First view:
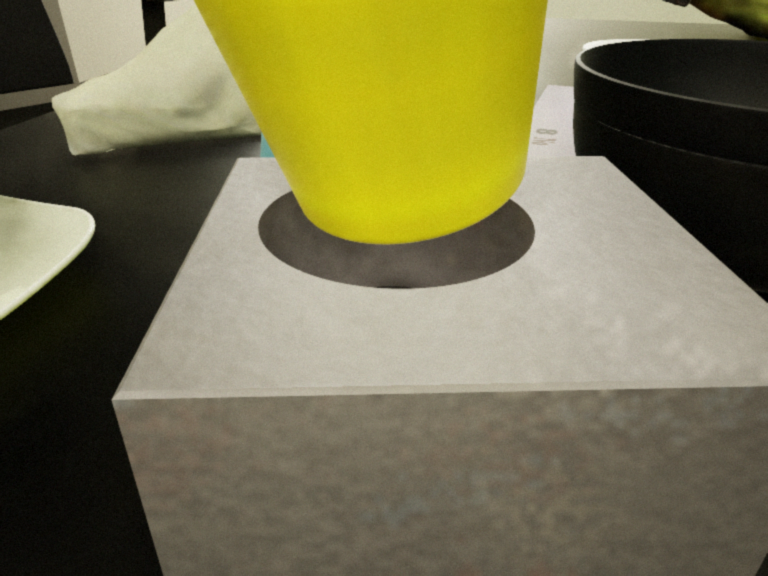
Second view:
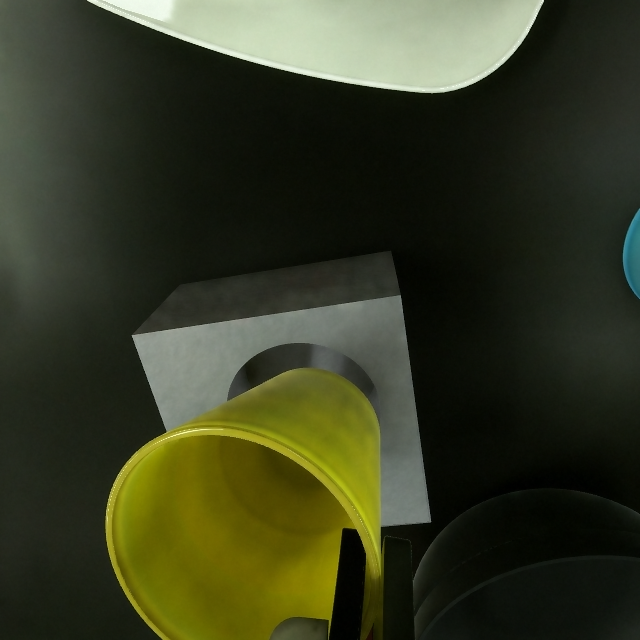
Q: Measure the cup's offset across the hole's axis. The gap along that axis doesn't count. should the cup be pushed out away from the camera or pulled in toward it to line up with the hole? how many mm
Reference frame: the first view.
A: pulled in toward the camera, 5 mm
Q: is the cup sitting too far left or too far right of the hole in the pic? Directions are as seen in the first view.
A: too far right
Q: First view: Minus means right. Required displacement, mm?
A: 3 mm
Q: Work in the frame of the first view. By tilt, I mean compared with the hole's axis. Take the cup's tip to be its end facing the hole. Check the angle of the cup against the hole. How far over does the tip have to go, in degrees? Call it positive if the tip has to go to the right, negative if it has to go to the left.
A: -10.5°
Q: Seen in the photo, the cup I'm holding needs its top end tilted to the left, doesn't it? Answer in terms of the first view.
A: No
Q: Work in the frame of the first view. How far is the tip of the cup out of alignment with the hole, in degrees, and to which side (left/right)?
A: 10.5 degrees, right
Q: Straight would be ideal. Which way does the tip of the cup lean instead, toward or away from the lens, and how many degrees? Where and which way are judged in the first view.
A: Away from the lens, 10.1°
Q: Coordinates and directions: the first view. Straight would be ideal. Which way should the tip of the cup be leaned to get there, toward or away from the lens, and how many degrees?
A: Toward the lens, 10.1°
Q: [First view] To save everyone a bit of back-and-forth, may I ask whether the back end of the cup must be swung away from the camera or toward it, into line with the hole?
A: Away
